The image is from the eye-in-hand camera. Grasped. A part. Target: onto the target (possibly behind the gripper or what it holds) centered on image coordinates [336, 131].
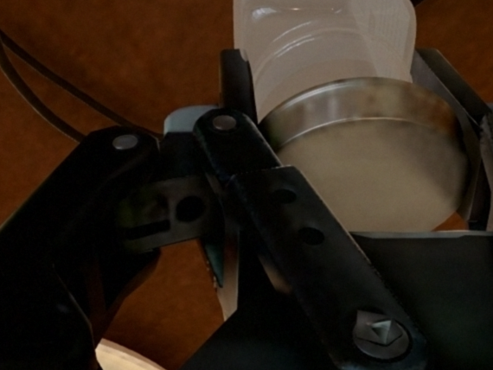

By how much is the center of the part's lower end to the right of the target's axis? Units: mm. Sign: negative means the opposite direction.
2

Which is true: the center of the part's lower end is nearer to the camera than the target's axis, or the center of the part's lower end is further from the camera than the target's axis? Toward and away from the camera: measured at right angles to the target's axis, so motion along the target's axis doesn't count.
further

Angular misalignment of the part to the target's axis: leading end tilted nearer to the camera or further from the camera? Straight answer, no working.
nearer

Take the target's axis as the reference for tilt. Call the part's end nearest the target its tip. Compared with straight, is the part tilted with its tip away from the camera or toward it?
It's tilted with its tip toward the camera.
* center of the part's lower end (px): (351, 152)
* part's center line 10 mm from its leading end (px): (359, 190)
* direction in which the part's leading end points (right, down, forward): [0.01, -0.66, 0.75]
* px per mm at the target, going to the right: 4.6
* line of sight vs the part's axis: 50°
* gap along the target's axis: 6 mm
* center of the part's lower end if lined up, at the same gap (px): (341, 148)
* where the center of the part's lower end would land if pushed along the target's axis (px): (346, 135)
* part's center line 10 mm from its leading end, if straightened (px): (361, 183)
